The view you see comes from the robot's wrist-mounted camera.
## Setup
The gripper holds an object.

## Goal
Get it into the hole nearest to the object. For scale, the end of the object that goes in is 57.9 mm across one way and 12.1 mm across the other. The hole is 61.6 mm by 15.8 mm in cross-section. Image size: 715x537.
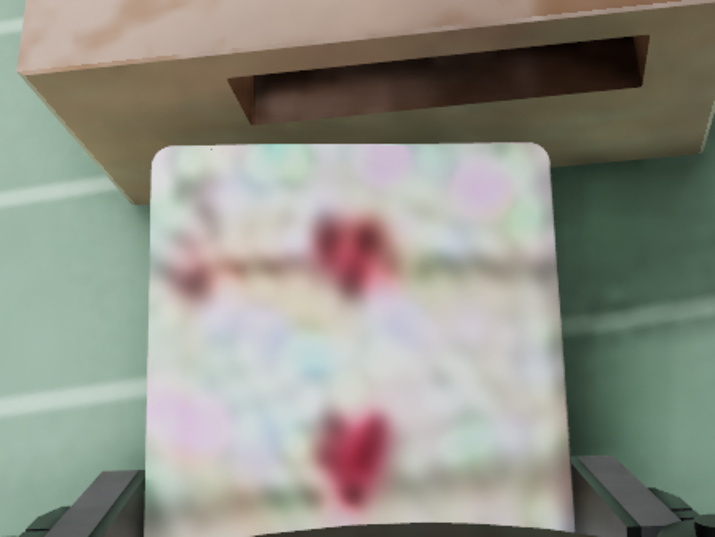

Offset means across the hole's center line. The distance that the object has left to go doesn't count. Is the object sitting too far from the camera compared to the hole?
Yes
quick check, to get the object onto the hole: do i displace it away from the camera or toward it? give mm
toward the camera, 4.0 mm
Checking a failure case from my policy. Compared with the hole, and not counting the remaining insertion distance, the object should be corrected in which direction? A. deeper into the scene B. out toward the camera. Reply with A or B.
B
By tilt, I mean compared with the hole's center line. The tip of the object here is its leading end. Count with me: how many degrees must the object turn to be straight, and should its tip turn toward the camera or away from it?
14.9 degrees, away from the camera.
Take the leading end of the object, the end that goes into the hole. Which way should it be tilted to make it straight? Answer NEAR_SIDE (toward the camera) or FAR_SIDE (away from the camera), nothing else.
FAR_SIDE
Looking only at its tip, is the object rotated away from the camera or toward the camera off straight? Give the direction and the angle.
Toward the camera, 14.9°
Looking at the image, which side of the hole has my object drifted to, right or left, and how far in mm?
Left, 13.9 mm
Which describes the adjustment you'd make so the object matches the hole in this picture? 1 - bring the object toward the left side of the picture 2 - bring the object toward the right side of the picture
2
